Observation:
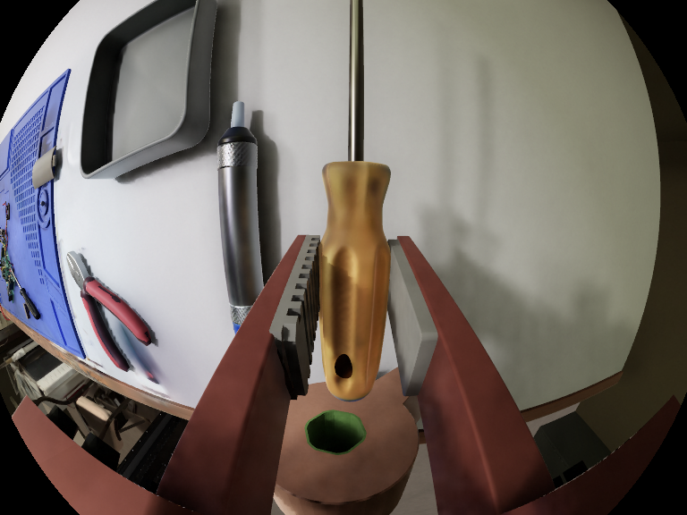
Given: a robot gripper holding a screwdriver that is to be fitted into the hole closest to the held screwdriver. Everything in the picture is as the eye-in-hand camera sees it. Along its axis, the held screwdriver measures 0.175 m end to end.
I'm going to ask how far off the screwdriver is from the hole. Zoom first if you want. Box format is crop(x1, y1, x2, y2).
crop(190, 195, 510, 515)
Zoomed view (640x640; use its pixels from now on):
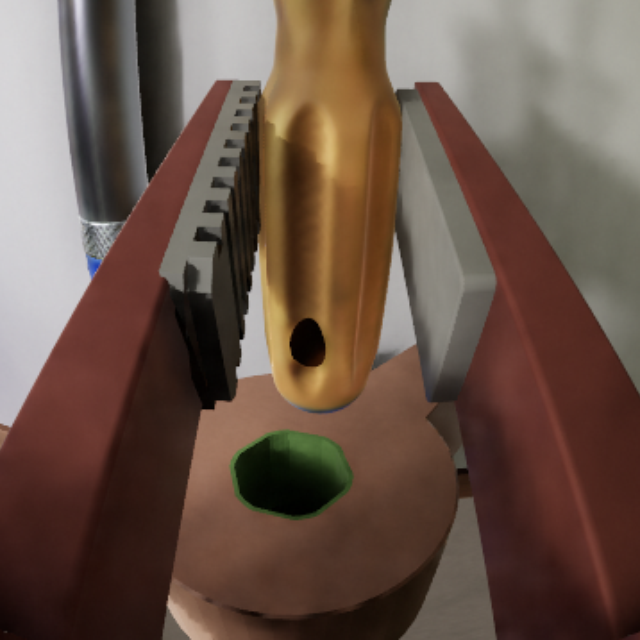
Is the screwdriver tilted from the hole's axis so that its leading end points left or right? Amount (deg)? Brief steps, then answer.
Leading end at (319, 393)
50 mm back along its center line: (328, 132)
If it were straight, that would be at (321, 128)
The difference has a component of 6.3 px right
At about 6.95 px/mm, that's 6.3 / 6.95 = 0.9 mm
Its rear end leans asin(0.9 / 50) = 1° that way, so its leading end points left
Final answer: left, 1°
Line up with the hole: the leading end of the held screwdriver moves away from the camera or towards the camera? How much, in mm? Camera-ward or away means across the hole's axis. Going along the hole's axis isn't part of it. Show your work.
Leading end at (319, 393), hole at (290, 471)
Gap along the axis ≈ 15.1 mm
Pushed straight in, it lands at (319, 445)
Its miss has a component of 26.1 px away from the camera
Scale that way ≈ 3.64 px/mm
Offset = 26.1 / 3.64 = 7.2 mm
Final answer: towards, 7.2 mm
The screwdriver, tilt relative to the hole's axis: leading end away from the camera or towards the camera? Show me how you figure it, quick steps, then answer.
If it were straight, the screwdriver would be seen about 48° from end-on
It's seen about 45° from end-on
Its rear end leans 48 - 45 = 3° towards the camera, so its leading end points away from the camera
Final answer: away
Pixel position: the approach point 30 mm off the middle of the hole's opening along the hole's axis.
(286, 355)
